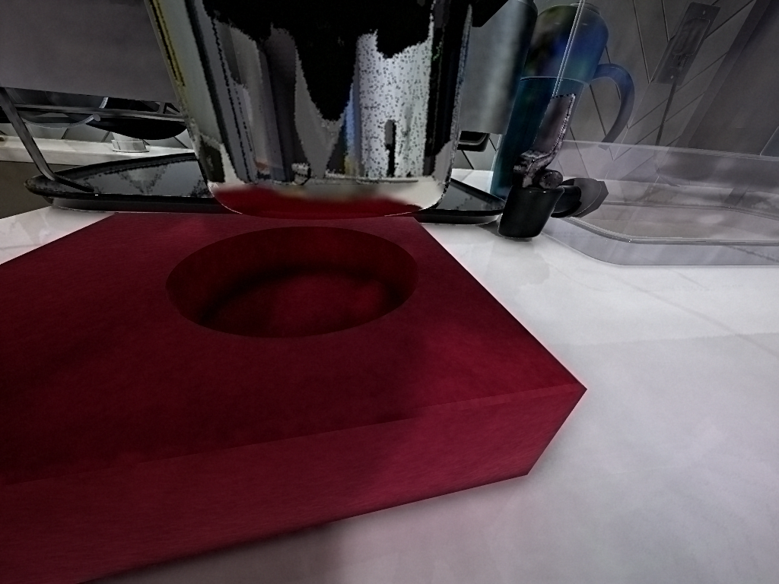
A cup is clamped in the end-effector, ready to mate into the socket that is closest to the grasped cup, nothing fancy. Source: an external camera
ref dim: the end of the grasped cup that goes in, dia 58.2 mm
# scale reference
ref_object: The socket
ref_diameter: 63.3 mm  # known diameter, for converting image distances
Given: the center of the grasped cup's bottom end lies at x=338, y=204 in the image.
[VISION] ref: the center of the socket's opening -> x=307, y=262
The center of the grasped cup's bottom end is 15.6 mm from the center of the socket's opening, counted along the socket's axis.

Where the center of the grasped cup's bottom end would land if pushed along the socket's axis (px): x=339, y=258

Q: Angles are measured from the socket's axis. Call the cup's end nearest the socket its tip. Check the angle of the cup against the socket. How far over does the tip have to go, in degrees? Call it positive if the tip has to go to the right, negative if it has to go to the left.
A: -3°
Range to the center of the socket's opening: 7.8 cm
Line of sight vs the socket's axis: 65 degrees

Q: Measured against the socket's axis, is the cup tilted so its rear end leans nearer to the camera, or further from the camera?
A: Further

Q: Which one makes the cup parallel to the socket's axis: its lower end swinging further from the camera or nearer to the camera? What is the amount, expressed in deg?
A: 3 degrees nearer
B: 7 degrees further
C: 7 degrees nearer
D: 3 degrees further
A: B
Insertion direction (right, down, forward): [-0.08, 0.85, 0.52]
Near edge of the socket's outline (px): x=302, y=336

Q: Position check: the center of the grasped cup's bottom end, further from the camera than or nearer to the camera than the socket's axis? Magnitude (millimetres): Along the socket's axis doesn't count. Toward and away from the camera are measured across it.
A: Further, 2 mm

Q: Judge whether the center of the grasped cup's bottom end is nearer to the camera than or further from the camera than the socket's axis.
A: Further
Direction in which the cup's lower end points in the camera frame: [0.00, 0.90, 0.43]
